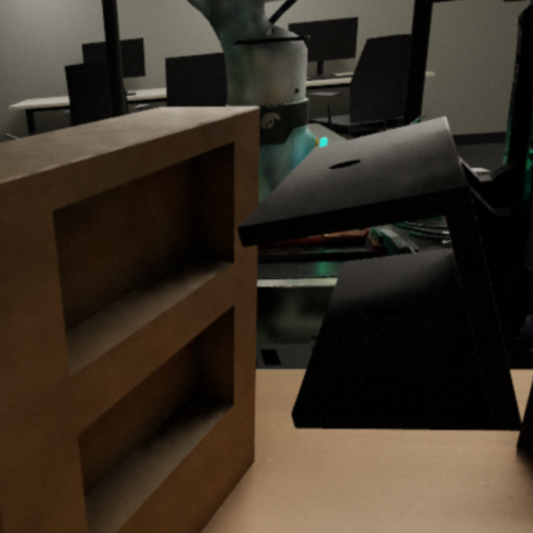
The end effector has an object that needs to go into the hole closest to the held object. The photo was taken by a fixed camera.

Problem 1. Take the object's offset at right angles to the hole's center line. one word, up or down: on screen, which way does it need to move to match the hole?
down
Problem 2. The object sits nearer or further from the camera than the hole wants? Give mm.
Nearer, 1.1 mm.
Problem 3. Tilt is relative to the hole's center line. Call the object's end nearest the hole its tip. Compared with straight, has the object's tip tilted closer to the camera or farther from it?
Closer to the camera.
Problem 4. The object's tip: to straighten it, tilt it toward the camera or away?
Away, by 4°.
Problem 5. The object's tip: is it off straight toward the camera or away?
Toward, by 4°.
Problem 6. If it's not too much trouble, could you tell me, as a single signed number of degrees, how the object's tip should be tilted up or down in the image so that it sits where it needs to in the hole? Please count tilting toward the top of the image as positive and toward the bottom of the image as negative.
+20°
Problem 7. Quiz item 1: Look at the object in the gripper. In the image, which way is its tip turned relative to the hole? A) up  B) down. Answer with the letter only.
B
